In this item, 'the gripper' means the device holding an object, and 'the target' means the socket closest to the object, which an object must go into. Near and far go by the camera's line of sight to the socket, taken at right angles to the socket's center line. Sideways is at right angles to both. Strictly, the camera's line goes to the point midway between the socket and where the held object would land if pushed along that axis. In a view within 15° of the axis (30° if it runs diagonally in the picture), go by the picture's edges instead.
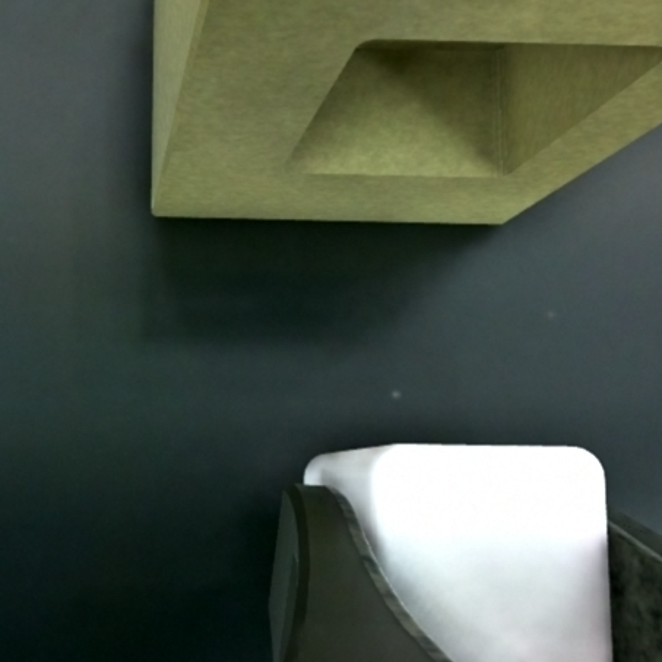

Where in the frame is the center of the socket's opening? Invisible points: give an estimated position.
[445, 120]
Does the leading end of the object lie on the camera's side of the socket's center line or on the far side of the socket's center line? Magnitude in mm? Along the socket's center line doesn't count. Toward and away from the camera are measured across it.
23.1 mm to the far side
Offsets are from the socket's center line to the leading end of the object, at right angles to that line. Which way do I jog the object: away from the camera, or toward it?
toward
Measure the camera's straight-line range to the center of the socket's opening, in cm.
10.5 cm
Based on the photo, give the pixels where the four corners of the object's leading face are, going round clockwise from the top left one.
[305, 454], [377, 443], [603, 446], [476, 456]
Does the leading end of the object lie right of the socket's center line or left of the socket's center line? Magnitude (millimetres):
2.0 mm left
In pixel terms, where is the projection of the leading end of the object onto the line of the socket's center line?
[452, 441]
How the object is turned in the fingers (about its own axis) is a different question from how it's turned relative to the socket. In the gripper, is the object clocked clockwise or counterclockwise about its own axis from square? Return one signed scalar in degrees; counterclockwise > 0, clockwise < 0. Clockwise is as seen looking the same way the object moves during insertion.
-0.5
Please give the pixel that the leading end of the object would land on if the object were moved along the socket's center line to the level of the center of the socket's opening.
[429, 191]
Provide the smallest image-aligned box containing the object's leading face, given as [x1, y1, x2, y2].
[305, 443, 603, 456]
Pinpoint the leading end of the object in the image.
[434, 450]
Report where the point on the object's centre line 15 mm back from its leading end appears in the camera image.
[437, 569]
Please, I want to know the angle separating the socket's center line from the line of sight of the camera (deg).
67.9
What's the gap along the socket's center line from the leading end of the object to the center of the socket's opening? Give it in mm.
34.3 mm
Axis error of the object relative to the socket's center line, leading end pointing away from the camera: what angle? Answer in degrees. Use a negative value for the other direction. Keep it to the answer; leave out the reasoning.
0.0
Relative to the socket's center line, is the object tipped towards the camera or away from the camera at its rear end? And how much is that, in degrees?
0.0 degrees
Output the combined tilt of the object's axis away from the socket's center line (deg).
0.4
